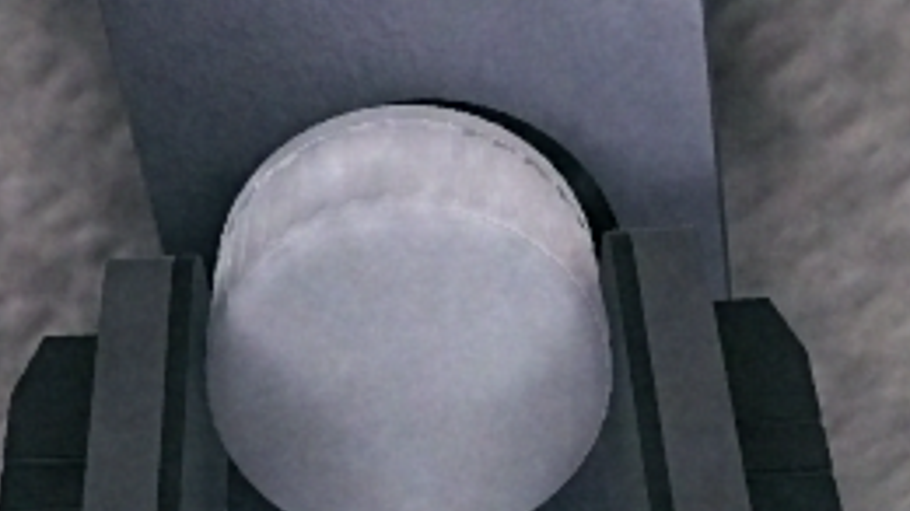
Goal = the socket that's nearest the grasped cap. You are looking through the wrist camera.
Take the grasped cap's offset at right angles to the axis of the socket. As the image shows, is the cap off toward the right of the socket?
No
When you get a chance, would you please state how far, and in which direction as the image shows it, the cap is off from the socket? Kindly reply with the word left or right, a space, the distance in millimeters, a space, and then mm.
left 2.3 mm
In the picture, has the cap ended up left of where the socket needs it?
Yes
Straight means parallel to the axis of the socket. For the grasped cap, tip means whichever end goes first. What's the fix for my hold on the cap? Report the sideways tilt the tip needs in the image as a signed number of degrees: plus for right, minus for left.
5°
